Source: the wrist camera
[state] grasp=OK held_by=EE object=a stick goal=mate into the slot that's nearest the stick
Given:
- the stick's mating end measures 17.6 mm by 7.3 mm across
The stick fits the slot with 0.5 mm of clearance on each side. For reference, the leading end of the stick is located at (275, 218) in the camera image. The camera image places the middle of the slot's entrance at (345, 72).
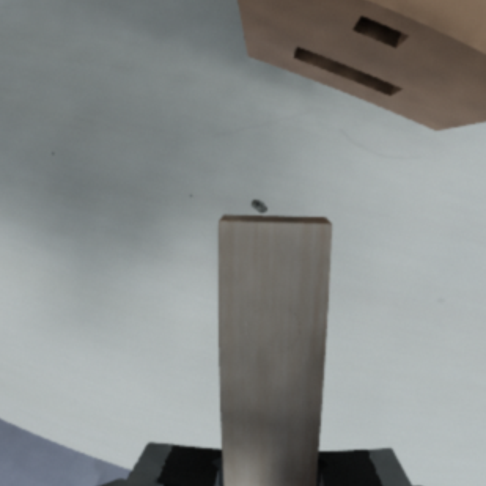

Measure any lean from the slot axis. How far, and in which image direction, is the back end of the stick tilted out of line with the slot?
18° to the right
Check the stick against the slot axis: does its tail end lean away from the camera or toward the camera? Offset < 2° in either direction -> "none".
away
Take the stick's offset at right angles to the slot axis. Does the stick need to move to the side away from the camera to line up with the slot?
Yes
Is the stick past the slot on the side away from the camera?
No
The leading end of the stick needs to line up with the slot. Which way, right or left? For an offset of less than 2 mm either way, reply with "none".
right
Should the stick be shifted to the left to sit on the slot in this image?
No
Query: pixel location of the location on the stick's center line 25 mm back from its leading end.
(271, 361)
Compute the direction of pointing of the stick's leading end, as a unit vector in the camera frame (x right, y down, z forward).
[0.04, -0.99, -0.11]
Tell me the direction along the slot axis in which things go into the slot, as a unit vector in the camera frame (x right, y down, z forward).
[0.35, -0.93, -0.07]
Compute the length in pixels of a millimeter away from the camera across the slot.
1.4
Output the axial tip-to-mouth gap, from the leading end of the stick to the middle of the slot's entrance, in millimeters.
27.0
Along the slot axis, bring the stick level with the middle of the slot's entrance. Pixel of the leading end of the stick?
(333, 62)
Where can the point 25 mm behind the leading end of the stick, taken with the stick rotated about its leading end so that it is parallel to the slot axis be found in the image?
(224, 354)
